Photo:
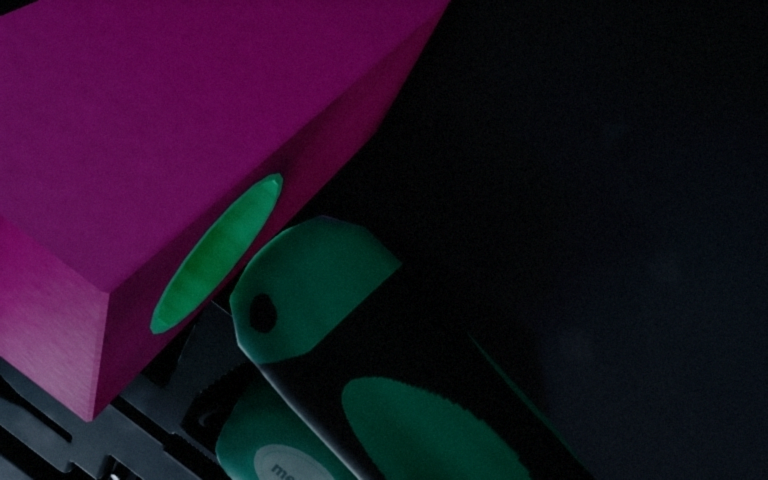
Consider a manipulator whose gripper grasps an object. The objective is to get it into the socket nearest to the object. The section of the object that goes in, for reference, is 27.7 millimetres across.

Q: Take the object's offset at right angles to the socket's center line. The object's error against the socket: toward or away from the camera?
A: Toward
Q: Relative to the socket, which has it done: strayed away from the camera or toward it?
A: toward
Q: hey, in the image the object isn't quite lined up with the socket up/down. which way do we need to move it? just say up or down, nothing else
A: down
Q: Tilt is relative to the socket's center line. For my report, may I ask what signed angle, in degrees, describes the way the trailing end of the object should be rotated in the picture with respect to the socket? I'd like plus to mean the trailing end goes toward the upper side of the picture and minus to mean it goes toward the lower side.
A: +10°
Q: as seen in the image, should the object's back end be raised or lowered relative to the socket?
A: it should be raised.
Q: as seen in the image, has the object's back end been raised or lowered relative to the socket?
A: it's been lowered.
